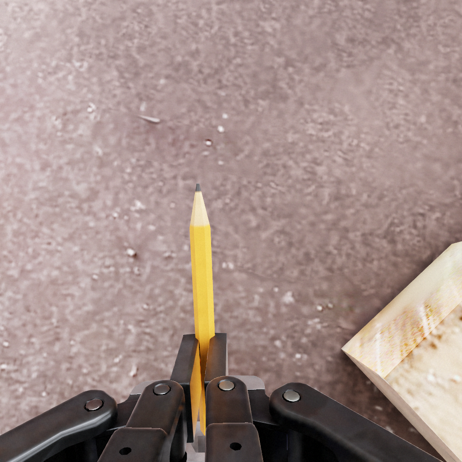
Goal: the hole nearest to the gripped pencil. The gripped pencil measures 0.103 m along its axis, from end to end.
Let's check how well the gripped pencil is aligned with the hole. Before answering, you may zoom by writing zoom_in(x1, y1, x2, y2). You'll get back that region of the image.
zoom_in(150, 362, 250, 462)
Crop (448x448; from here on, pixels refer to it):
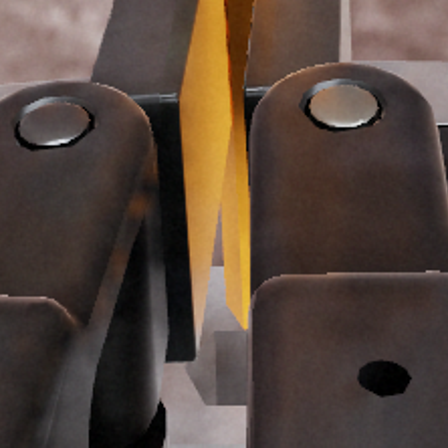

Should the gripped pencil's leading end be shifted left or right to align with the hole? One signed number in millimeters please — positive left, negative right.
3.0

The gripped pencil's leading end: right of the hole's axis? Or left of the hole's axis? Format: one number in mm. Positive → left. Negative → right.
-3.0

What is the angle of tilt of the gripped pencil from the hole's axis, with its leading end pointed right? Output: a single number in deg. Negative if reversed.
1.2

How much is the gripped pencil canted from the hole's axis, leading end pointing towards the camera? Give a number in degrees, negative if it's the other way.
1.7

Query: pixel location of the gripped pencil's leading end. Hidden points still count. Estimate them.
(267, 302)

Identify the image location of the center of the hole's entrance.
(236, 367)

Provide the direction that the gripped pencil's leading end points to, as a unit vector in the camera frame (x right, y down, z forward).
[0.03, 0.98, 0.21]

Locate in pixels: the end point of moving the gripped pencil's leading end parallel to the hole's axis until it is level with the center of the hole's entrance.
(268, 349)

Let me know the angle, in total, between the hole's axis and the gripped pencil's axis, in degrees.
2.0

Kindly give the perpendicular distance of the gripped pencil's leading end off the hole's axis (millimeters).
3.6
